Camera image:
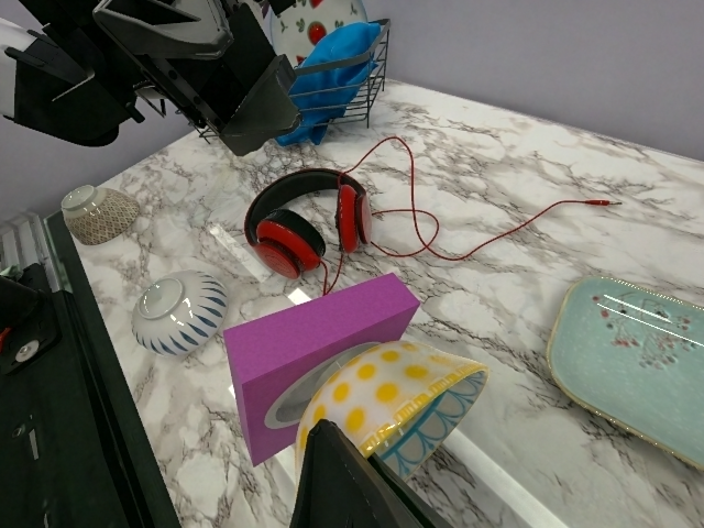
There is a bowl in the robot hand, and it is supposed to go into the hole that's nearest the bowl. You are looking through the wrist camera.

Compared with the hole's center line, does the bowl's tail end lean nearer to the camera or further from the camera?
Nearer
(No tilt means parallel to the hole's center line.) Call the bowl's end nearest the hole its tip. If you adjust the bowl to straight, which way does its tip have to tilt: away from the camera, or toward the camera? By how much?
Toward the camera, 8.7 degrees
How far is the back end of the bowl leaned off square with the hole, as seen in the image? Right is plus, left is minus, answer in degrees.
3.4°
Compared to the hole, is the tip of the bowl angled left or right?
Left.
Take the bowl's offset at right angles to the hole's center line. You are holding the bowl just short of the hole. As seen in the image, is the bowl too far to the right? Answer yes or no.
Yes
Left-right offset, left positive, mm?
-13.7 mm
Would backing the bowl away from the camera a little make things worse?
No
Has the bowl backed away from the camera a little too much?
No
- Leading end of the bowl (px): [348, 374]
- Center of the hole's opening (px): [330, 386]
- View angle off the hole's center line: 74.1°
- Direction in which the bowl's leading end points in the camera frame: [-0.56, -0.52, 0.64]
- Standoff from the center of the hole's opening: 5.3 mm
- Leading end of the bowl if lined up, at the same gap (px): [334, 393]
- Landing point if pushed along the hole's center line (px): [344, 367]
